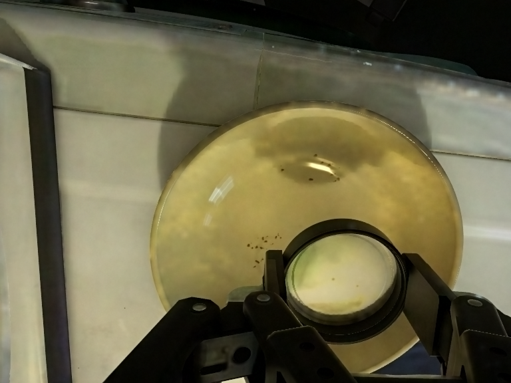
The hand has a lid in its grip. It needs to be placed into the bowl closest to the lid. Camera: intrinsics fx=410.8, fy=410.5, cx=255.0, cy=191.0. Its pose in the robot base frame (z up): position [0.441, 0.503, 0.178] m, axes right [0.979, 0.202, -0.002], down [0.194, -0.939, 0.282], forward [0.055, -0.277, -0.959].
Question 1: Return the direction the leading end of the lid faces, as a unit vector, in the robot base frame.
[0.00, 0.03, -1.00]
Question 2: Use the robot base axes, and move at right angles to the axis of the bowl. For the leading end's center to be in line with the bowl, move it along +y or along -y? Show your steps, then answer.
Move right ≈ -11.2 mm, along [0.86, 0.51, 0.00]
Move farther from the camera ≈ -0.4 mm, along [0.51, -0.86, 0.00]
y: -11.2 × 0.51 + -0.4 × -0.86 = -5.4 mm
Answer: -y
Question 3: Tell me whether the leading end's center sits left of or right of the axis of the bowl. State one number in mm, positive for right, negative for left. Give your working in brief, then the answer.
Leading end at (338, 273), bowl at (305, 259)
Gap along the axis ≈ 20.5 mm
Pushed straight in, it lands at (329, 252)
Its miss has a component of 24.6 px right
Scale that way ≈ 2.19 px/mm
Offset = 24.6 / 2.19 = 11.2 mm
Answer: 11.2
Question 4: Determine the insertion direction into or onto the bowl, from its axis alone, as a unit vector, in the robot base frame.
[0.00, 0.00, -1.00]
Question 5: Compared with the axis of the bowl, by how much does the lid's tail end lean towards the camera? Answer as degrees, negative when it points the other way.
-1
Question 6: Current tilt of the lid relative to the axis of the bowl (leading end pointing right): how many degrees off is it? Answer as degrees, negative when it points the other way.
1
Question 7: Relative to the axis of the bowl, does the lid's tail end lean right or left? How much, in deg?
Left, 1 deg
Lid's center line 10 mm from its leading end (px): (343, 286)
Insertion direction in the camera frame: [0.00, -0.28, 0.96]
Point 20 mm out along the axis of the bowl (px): (311, 280)
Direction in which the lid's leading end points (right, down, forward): [0.01, -0.31, 0.95]
